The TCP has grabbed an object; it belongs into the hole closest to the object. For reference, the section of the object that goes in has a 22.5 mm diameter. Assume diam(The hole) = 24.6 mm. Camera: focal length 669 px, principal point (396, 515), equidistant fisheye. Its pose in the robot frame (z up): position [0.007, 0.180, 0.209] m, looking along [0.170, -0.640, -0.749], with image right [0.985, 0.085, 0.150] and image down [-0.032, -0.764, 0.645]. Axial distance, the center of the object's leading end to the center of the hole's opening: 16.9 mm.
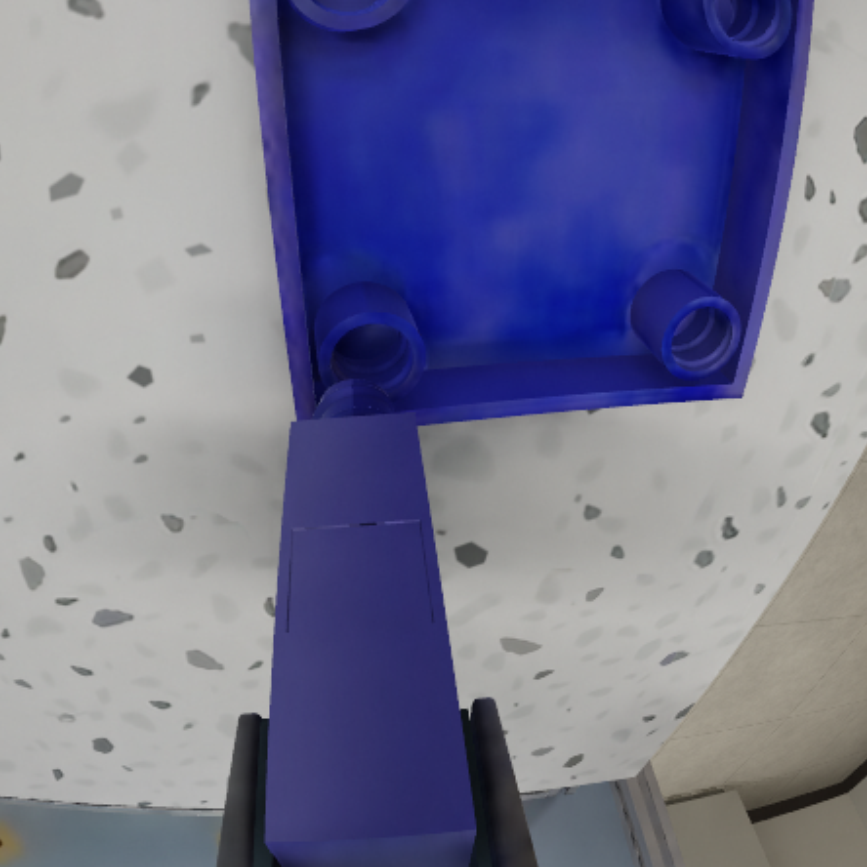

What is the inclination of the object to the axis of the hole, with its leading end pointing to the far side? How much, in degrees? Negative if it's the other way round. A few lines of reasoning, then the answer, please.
If it were straight, the object would be seen about 32° from end-on
It's seen about 34° from end-on
Its back end leans 34 - 32 = 2° to the far side, so its leading end points to the near side
Final answer: -2

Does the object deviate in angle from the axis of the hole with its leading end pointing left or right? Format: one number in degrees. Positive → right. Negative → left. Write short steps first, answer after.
Leading end at (355, 408)
50 mm back along its center line: (360, 533)
If it were straight, that would be at (378, 524)
The difference has a component of 19.8 px left
At about 4.46 px/mm, that's 19.8 / 4.46 = 4.4 mm
Its back end leans asin(4.4 / 50) = 5° that way, so its leading end points right
Final answer: 5

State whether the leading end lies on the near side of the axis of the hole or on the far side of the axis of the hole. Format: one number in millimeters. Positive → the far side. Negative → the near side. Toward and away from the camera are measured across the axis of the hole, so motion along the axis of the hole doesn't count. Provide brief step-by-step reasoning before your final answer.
Leading end at (355, 408), hole at (372, 361)
Gap along the axis ≈ 16.9 mm
Pushed straight in, it lands at (349, 379)
Its miss has a component of 12.8 px to the far side
Scale that way ≈ 2.89 px/mm
Offset = 12.8 / 2.89 = 4.4 mm
Final answer: 4.4

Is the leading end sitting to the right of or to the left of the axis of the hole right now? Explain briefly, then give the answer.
Leading end at (355, 408), hole at (372, 361)
Gap along the axis ≈ 16.9 mm
Pushed straight in, it lands at (349, 379)
Its miss has a component of 26.2 px left
Scale that way ≈ 3.33 px/mm
Offset = 26.2 / 3.33 = 7.9 mm
Final answer: left

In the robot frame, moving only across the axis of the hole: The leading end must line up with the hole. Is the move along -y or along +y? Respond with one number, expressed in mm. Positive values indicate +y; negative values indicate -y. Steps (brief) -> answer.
Move right ≈ 7.9 mm, along [0.97, 0.25, 0.00]
Move to the far side ≈ -4.4 mm, along [0.25, -0.97, 0.00]
y: 7.9 × 0.25 + -4.4 × -0.97 = 6.2 mm
Final answer: 6.2

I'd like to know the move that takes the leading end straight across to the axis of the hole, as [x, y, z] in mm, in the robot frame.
[6.5, 6.3, 0.0]

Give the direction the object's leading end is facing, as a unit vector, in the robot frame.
[0.08, 0.05, -1.00]
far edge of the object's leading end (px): (362, 437)
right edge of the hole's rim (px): (413, 352)
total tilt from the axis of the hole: 5°
